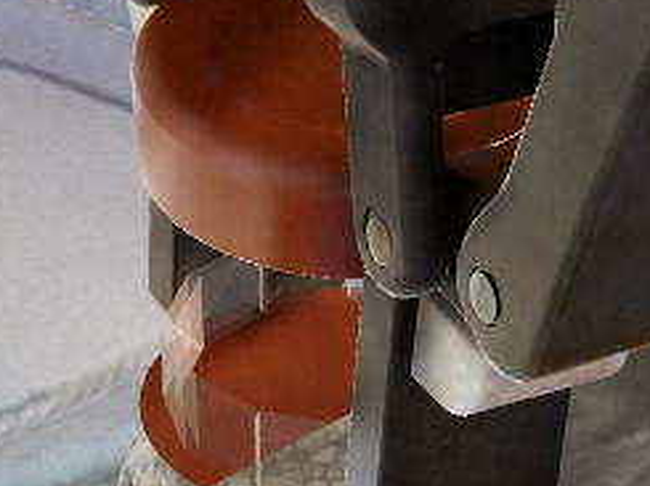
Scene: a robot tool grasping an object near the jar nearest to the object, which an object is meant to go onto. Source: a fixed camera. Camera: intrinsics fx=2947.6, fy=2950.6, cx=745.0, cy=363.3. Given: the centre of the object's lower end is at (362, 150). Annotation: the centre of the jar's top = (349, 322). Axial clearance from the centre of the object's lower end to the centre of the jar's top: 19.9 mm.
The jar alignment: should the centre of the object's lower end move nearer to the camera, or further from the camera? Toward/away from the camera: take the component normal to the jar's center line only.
Nearer

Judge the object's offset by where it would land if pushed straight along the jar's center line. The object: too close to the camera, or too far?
Too far

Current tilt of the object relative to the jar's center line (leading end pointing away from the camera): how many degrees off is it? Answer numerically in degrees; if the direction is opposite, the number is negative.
4

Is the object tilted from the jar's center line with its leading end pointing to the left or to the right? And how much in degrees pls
1° right
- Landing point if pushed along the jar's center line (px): (362, 313)
